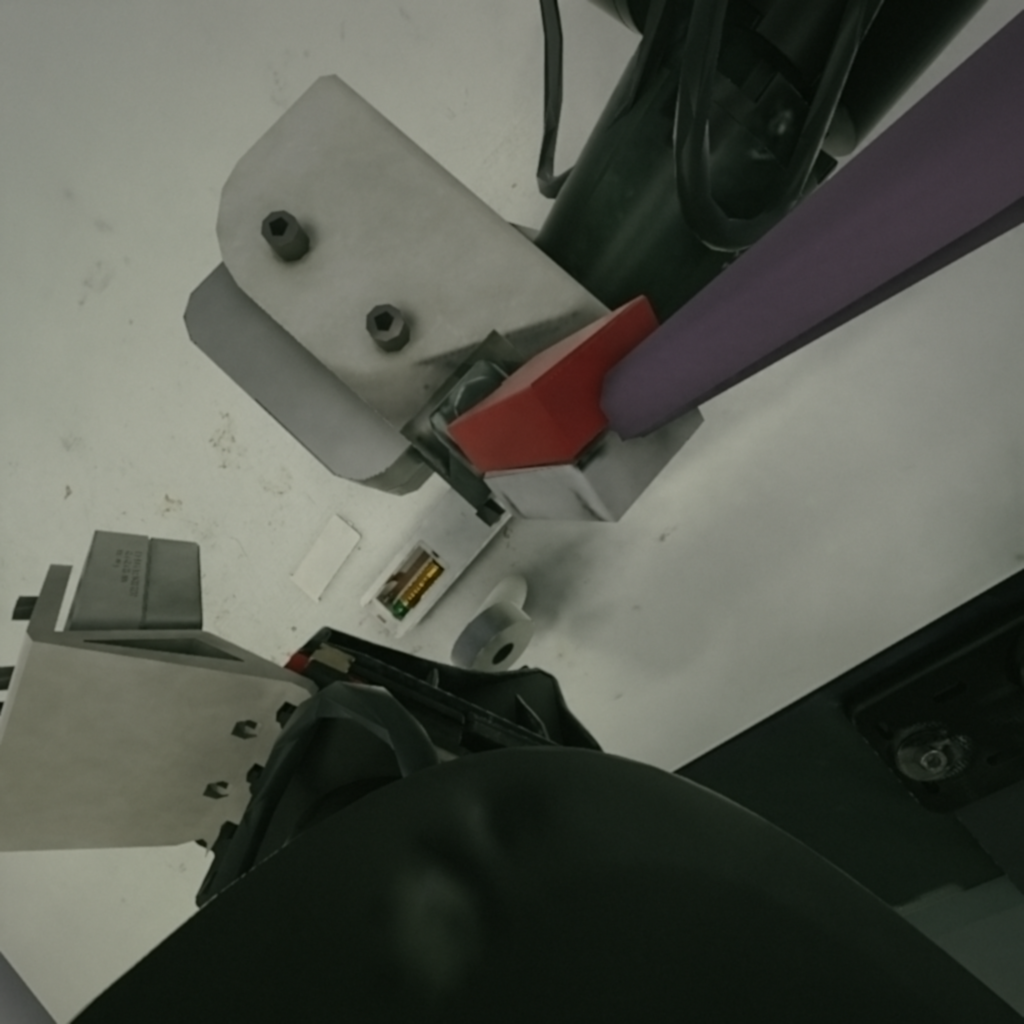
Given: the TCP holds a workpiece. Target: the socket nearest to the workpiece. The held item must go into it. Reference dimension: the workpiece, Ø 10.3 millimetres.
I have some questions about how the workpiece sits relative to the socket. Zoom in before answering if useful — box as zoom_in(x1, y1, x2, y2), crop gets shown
zoom_in(460, 620, 560, 720)
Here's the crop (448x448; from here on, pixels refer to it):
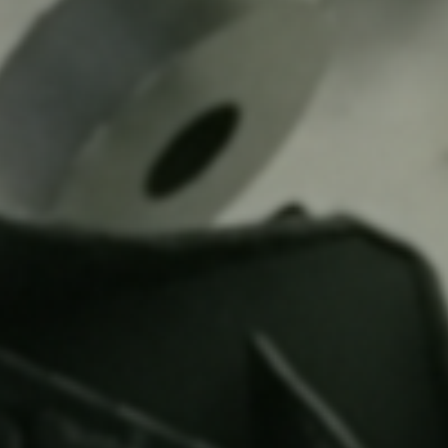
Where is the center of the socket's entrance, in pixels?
(193, 151)
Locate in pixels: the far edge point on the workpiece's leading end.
(270, 234)
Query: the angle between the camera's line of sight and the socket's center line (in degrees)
69
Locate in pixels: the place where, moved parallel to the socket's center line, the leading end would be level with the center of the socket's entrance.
(214, 171)
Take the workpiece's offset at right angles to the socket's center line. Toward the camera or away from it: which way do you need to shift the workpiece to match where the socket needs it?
Toward
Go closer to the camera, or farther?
Closer.
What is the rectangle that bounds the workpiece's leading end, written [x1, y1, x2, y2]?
[229, 190, 293, 257]
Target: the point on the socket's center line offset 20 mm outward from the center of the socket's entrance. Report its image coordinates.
(312, 286)
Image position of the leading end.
(261, 224)
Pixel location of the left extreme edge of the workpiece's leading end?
(230, 256)
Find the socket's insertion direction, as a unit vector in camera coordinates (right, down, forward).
[-0.65, -0.52, 0.55]
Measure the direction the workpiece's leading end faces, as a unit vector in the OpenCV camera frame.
[-0.66, -0.52, 0.54]
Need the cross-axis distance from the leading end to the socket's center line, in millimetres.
9.0
